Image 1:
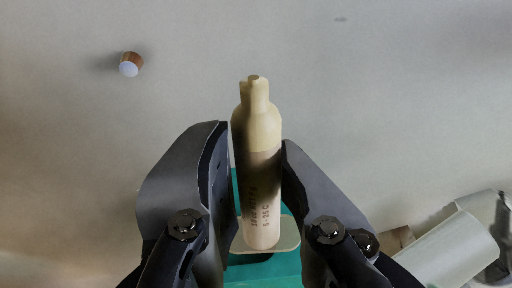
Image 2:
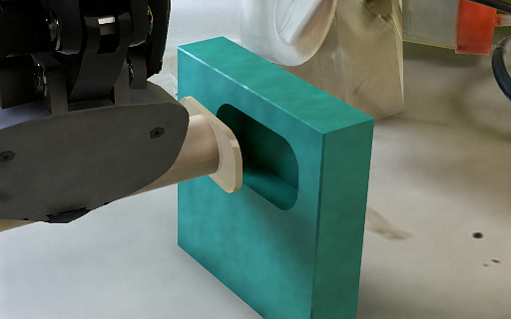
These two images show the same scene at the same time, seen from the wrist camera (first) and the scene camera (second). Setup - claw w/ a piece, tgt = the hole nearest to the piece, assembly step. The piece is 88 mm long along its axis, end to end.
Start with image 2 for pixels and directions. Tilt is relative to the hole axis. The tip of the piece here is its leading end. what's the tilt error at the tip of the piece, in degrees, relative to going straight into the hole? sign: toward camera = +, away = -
+7.5°
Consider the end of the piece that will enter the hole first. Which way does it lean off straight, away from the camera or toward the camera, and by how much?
Toward the camera, 7.5°
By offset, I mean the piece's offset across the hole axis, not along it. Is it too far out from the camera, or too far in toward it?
Too far out from the camera, 12.5 mm.
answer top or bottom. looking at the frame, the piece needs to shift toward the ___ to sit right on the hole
bottom
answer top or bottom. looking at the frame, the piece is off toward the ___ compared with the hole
top
